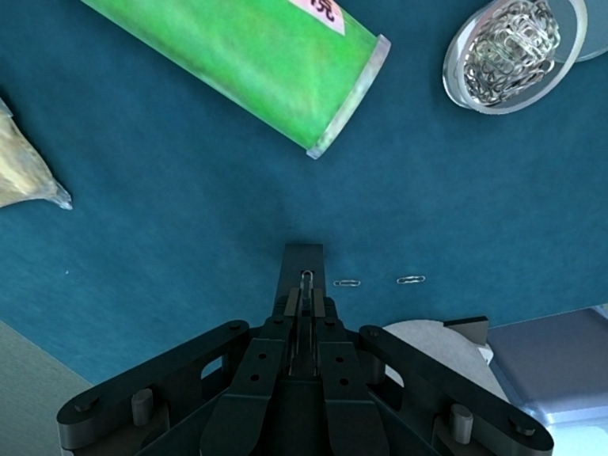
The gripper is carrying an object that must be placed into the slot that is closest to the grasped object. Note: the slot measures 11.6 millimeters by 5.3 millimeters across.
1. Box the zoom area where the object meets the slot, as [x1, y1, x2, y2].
[260, 230, 360, 330]
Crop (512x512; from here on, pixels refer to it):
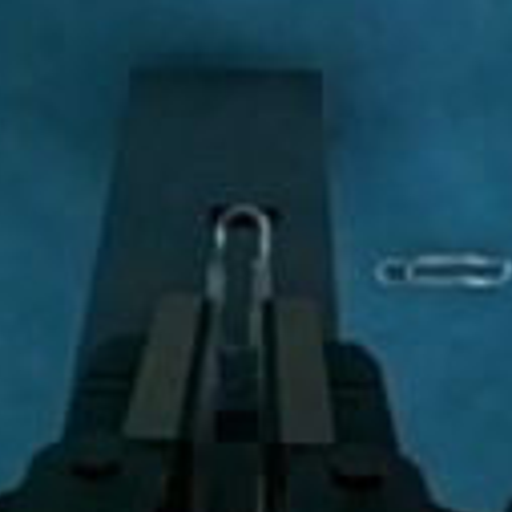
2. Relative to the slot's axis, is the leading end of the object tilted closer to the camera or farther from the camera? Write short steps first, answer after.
Leading end at (237, 393)
20 mm back along its center line: (239, 263)
If it were straight, that would be at (237, 273)
The difference has a component of 10.8 px farther from the camera
At about 5.62 px/mm, that's 10.8 / 5.62 = 1.9 mm
Its tail end leans asin(1.9 / 20) = 5° that way, so its leading end points closer to the camera
Answer: Closer
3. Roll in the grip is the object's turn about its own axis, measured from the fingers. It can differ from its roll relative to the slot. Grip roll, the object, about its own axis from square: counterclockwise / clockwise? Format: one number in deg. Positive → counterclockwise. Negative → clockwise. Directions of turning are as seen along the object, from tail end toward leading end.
+5
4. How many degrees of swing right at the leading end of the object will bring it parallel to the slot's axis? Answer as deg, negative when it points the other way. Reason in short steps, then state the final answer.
Leading end at (237, 393)
20 mm back along its center line: (239, 263)
If it were straight, that would be at (237, 273)
The difference has a component of 1.7 px right
At about 8.2 px/mm, that's 1.7 / 8.2 = 0.2 mm
Its tail end leans asin(0.2 / 20) = 1° that way, so its leading end points left
Answer: +1
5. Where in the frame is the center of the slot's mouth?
(236, 425)
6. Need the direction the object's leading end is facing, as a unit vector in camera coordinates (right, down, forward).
[-0.01, 0.92, 0.39]
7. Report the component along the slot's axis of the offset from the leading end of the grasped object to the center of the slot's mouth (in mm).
4.1 mm
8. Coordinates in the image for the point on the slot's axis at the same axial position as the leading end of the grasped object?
(236, 402)
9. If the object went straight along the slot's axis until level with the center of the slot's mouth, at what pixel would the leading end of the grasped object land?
(237, 415)
